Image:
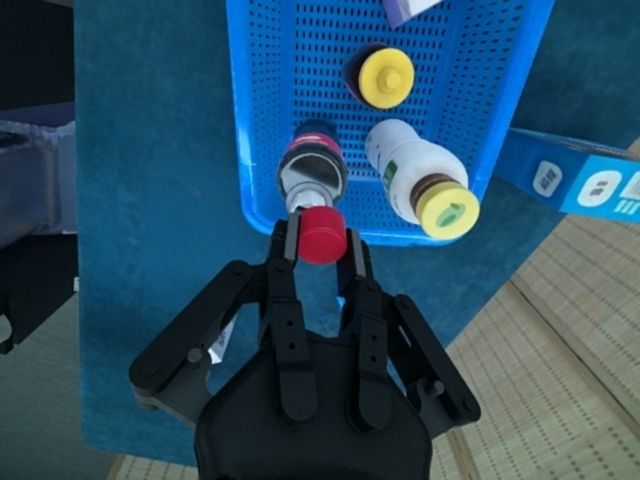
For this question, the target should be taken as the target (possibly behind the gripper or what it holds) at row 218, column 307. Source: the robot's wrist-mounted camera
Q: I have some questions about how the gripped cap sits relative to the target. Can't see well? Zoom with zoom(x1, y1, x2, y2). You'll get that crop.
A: zoom(260, 170, 390, 300)
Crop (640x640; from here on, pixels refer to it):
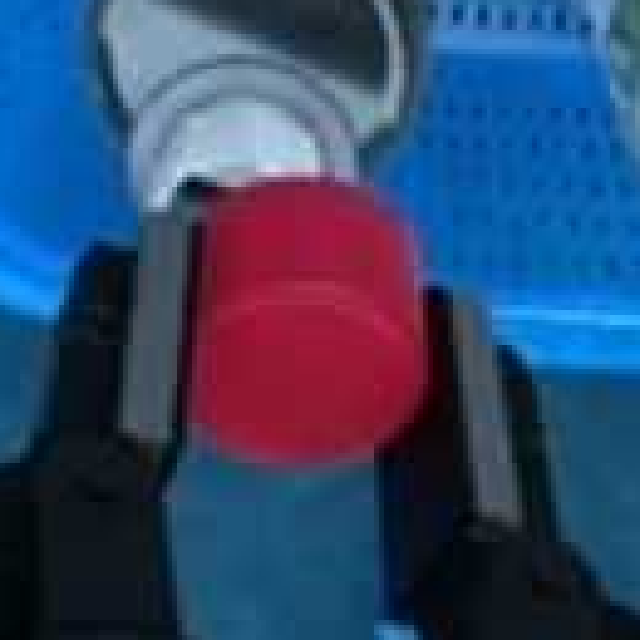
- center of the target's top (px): (235, 239)
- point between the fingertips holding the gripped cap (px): (292, 338)
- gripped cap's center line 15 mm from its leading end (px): (298, 354)
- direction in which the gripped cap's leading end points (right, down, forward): [0.00, -0.70, 0.71]
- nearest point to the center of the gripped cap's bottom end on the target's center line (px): (231, 273)
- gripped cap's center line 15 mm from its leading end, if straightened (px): (297, 329)
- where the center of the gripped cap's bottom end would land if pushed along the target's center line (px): (299, 235)
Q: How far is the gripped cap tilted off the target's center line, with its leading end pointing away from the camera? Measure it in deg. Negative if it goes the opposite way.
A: -14
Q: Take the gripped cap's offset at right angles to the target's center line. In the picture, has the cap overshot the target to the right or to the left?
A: It has overshot to the right.
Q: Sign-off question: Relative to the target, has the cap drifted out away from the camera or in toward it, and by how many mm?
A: In toward the camera, 1.1 mm
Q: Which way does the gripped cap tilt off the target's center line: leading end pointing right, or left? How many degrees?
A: left, 2°
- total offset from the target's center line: 8.4 mm
